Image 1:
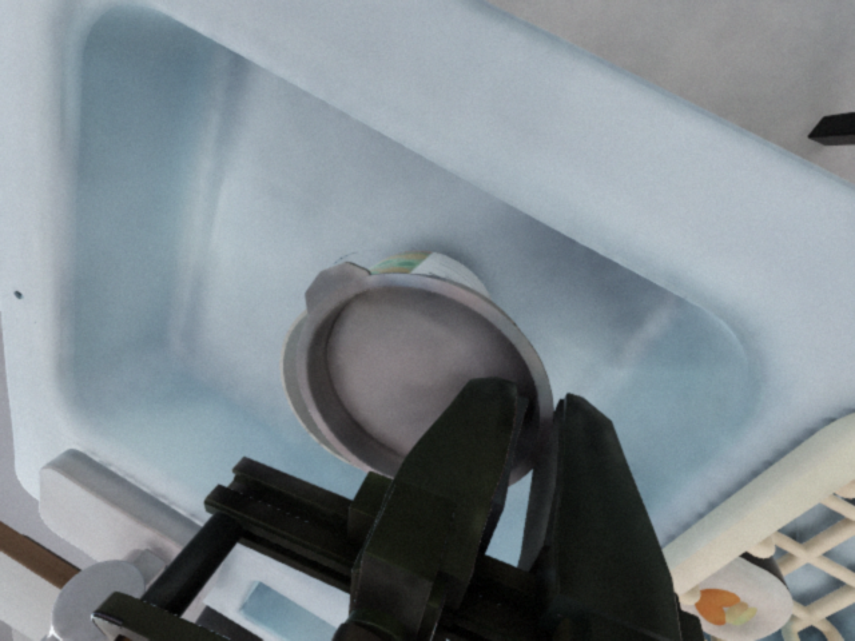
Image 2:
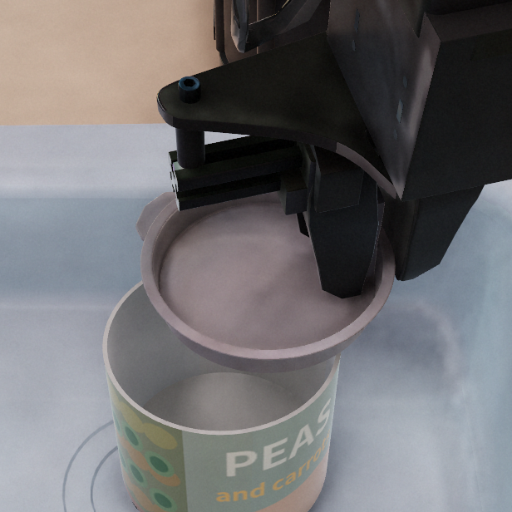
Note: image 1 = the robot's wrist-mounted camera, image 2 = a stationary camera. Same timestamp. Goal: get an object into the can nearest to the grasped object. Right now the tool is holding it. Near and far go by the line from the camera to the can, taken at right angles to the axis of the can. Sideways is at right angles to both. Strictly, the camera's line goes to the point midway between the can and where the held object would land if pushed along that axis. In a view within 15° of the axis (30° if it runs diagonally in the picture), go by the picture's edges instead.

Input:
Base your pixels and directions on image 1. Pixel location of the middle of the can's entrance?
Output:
(372, 392)
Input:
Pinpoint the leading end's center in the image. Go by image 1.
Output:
(426, 378)
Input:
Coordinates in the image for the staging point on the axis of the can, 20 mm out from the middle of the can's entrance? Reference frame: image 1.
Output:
(342, 434)
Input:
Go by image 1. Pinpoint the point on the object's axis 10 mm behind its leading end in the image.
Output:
(415, 399)
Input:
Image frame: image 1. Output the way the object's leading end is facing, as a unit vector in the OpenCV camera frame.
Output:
[0.29, -0.42, 0.86]
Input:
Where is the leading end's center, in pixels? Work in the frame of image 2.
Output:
(265, 284)
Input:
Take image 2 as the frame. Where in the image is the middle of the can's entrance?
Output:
(221, 339)
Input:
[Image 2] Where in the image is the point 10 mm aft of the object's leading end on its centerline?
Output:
(266, 259)
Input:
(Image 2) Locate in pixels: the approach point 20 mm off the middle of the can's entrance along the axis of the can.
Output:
(220, 285)
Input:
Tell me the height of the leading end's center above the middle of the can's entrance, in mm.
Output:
3.6 mm
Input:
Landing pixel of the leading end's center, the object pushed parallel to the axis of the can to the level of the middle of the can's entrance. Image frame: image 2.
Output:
(265, 293)
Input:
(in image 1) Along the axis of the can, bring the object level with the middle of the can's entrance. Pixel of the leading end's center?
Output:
(430, 371)
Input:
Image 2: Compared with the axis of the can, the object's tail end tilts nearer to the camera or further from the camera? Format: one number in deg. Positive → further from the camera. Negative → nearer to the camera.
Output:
-3.8
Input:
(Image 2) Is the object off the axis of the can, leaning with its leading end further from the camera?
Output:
yes
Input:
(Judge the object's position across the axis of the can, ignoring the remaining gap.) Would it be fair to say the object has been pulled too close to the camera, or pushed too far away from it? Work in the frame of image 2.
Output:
pushed
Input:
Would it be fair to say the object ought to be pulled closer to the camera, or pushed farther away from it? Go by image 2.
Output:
pulled
